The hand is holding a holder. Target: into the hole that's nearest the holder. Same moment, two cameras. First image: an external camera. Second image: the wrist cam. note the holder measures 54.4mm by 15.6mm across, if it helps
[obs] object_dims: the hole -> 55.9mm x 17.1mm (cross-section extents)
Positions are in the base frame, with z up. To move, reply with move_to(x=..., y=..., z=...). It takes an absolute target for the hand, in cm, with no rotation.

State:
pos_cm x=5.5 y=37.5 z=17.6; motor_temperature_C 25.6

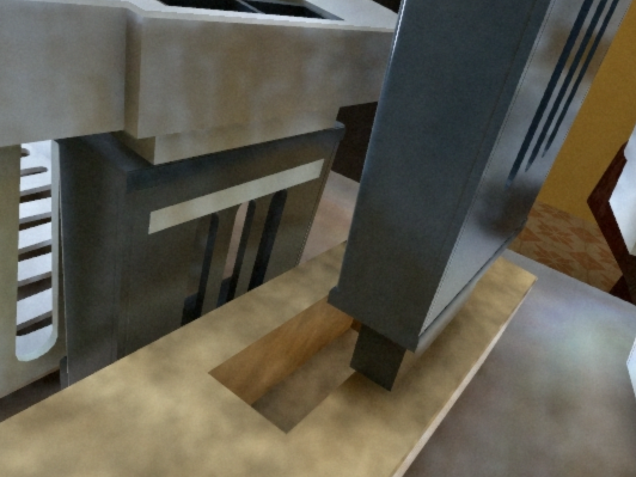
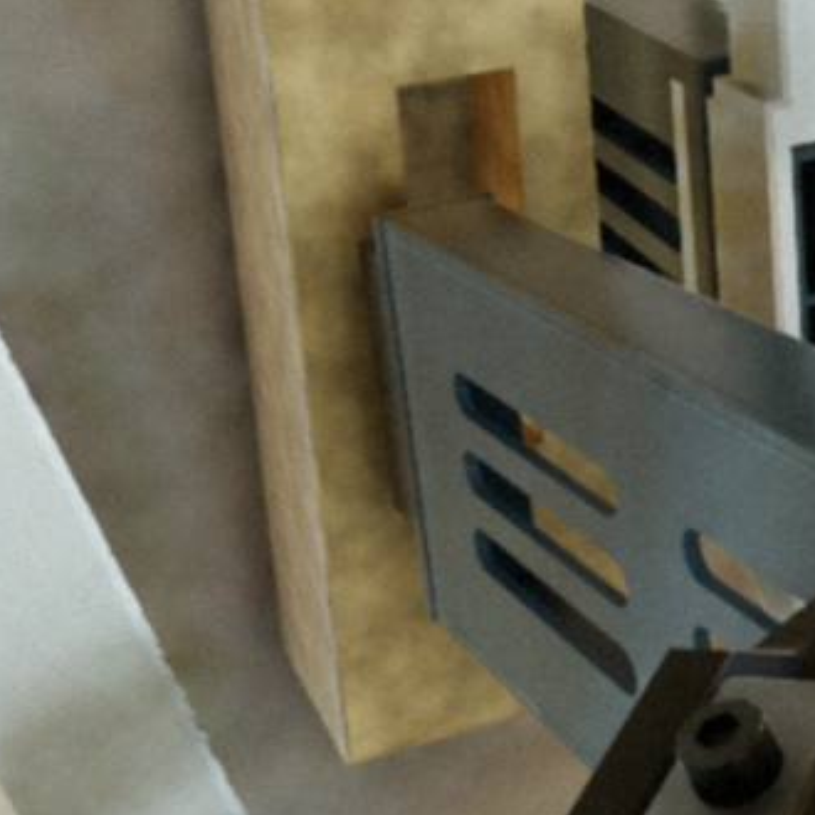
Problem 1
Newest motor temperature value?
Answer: 25.6 C
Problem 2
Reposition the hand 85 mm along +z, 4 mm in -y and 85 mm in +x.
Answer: move_to(x=14.0, y=37.1, z=26.1)
